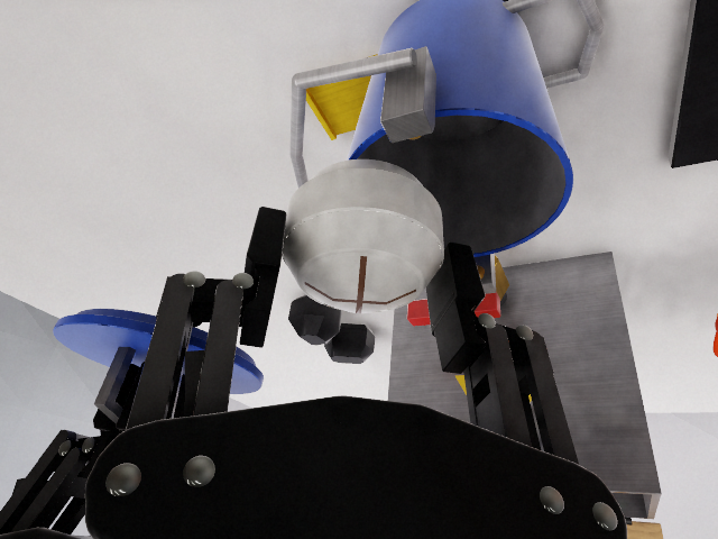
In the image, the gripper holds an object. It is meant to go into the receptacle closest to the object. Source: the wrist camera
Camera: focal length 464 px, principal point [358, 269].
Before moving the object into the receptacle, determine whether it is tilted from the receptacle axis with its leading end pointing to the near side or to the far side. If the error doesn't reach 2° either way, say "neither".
neither

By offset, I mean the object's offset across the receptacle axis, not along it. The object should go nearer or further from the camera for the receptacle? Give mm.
Nearer, 1.2 mm.

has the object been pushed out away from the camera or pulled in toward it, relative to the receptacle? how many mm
pushed out away from the camera, 1.2 mm

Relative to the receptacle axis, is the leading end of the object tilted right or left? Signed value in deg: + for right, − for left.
-3

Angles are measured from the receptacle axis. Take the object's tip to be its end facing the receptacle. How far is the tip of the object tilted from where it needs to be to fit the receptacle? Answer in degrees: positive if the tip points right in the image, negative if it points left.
-3°

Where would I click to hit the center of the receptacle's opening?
[451, 199]

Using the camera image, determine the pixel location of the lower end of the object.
[365, 201]

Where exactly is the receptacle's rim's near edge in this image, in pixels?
[467, 114]

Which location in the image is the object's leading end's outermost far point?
[367, 237]

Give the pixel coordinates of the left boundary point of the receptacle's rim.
[346, 194]

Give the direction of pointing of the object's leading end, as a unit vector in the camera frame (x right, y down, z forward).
[0.05, -0.85, 0.52]

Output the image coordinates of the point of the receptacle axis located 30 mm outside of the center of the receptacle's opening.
[450, 288]

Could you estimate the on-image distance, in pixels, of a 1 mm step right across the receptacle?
3.4

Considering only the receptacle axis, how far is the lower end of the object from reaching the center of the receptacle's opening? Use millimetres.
1.4 mm

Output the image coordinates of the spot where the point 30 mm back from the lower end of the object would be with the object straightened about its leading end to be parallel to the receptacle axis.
[354, 288]

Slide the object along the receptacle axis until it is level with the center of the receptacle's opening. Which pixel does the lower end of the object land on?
[365, 197]

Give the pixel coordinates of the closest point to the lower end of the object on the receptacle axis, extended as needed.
[451, 203]

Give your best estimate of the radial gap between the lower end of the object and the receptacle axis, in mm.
25.5 mm
